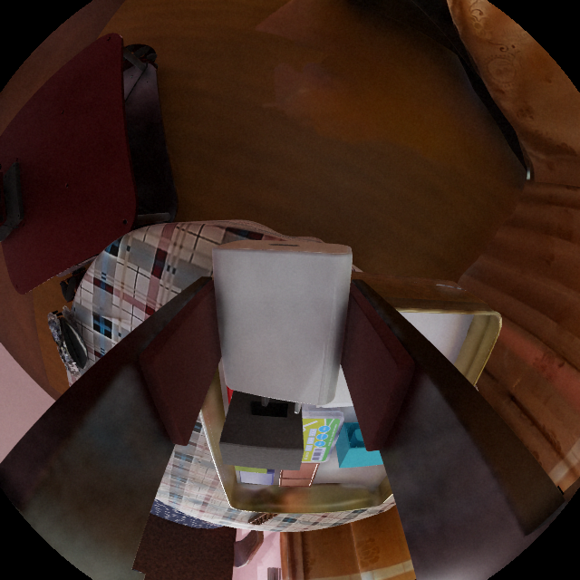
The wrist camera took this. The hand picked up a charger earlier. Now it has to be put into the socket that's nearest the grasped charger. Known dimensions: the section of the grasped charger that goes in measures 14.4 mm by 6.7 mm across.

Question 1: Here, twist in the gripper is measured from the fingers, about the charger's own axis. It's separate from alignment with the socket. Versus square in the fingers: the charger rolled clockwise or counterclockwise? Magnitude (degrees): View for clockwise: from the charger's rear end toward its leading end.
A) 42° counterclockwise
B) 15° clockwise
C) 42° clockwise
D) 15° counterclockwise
B

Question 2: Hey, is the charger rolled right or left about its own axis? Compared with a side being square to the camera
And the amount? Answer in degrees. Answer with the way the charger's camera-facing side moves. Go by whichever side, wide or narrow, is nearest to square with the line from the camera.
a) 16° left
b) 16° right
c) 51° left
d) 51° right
a

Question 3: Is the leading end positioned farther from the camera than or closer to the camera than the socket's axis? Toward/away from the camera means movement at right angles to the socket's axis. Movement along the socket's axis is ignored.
Closer

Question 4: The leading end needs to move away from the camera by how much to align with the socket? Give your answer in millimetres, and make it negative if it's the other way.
2

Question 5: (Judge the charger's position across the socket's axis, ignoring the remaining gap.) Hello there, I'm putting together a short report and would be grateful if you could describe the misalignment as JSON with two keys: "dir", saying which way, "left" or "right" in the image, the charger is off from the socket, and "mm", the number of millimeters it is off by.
{"dir": "right", "mm": 5}

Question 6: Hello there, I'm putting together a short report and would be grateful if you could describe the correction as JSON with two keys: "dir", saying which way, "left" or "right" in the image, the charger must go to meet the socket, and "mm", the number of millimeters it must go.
{"dir": "left", "mm": 5}

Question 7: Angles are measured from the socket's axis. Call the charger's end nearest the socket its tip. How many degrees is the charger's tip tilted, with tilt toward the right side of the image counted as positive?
3°

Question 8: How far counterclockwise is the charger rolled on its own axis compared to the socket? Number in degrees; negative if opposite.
-15

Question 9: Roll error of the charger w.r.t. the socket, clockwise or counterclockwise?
Clockwise

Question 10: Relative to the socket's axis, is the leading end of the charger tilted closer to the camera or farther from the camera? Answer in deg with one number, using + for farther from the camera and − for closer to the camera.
-1

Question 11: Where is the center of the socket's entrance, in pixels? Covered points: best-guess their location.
(268, 409)

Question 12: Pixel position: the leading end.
(281, 408)

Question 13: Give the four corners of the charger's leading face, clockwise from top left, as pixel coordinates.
(266, 399), (301, 406), (298, 416), (261, 408)

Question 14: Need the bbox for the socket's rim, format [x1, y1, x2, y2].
[247, 400, 288, 417]

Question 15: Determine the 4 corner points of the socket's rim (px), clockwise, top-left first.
(250, 400), (288, 403), (288, 417), (247, 414)

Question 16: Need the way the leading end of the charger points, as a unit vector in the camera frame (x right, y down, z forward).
[-0.02, 0.95, 0.31]

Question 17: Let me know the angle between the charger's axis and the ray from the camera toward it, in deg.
44°

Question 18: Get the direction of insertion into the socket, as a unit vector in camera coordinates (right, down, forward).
[-0.07, 0.94, 0.32]

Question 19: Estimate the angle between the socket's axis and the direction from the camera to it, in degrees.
43°

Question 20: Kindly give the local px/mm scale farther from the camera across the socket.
1.8

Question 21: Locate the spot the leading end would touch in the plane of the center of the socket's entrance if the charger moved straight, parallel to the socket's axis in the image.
(281, 413)

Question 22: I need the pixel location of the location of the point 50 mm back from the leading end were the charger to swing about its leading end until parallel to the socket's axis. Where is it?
(291, 282)

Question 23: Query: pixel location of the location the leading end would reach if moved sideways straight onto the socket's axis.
(268, 403)

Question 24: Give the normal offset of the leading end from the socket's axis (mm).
5 mm
